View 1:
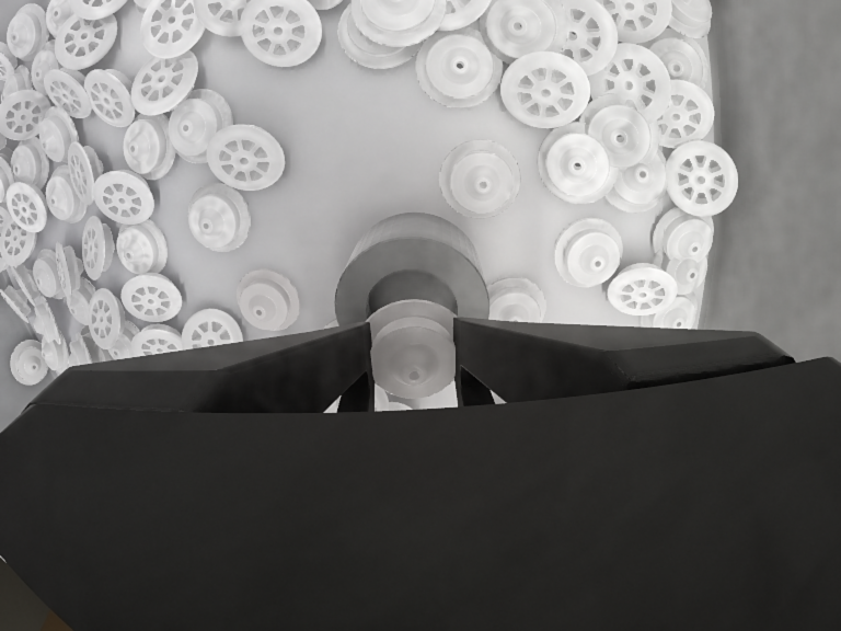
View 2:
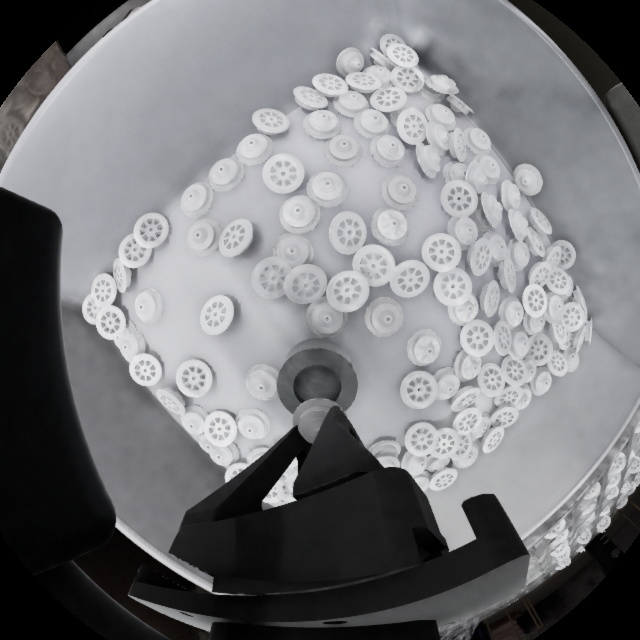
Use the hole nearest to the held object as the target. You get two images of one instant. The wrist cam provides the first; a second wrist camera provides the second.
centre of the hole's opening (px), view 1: (411,312)
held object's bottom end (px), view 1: (413,348)
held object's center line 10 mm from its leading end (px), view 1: (414,371)
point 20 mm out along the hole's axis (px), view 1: (408,346)
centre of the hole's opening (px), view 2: (317,387)
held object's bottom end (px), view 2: (319,420)
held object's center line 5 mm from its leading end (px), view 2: (319,426)
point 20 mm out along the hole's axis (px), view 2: (317,401)
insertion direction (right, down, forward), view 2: [-0.01, -0.15, 0.99]
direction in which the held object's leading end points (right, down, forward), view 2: [0.04, -0.19, 0.98]
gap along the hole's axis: 30.1 mm
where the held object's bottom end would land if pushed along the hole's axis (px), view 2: (319,396)
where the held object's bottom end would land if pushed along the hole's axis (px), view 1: (417,295)
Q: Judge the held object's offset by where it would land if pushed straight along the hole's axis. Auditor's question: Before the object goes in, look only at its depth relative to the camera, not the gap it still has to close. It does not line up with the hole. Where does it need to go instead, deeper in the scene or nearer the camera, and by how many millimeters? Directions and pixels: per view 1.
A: Deeper in the scene, 6.3 mm
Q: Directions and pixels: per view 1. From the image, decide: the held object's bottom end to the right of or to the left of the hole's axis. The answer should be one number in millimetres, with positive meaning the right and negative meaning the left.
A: 1.4
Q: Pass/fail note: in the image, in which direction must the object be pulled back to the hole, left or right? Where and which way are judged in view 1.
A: Left
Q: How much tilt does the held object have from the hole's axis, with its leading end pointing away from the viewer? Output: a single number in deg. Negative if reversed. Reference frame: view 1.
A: 1
